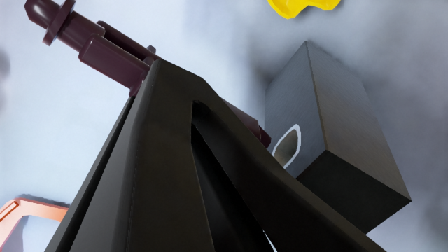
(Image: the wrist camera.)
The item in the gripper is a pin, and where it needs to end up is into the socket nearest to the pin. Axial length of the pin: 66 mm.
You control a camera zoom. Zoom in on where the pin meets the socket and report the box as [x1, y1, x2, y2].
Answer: [250, 120, 350, 220]
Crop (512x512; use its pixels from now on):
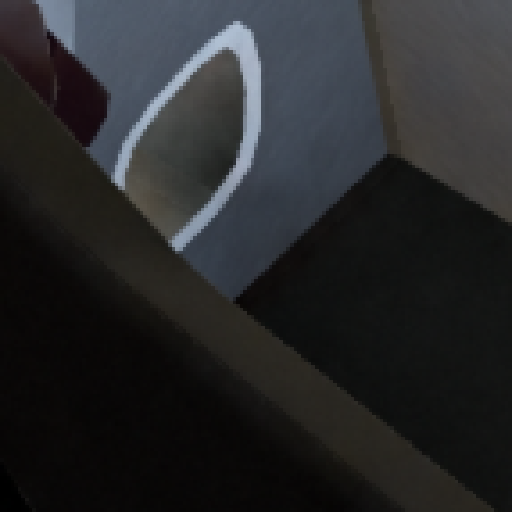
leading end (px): (74, 124)
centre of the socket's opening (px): (181, 154)
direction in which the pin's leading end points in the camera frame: [0.77, 0.46, 0.44]
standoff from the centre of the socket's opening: 7.3 mm
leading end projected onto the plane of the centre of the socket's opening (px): (182, 187)
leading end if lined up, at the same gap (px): (75, 92)
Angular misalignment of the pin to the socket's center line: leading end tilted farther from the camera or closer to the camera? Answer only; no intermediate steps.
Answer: farther
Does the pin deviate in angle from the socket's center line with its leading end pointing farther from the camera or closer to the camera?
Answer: farther
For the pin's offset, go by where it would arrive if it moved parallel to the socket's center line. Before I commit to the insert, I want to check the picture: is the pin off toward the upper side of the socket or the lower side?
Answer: It's off toward the lower side in the picture.
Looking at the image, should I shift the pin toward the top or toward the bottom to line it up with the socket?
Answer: Shift it toward the top of the image.
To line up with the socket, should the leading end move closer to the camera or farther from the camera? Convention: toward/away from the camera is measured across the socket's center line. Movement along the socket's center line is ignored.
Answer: farther
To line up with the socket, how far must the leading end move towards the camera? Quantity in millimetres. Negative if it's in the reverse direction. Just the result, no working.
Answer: -2.4
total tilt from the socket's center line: 14°
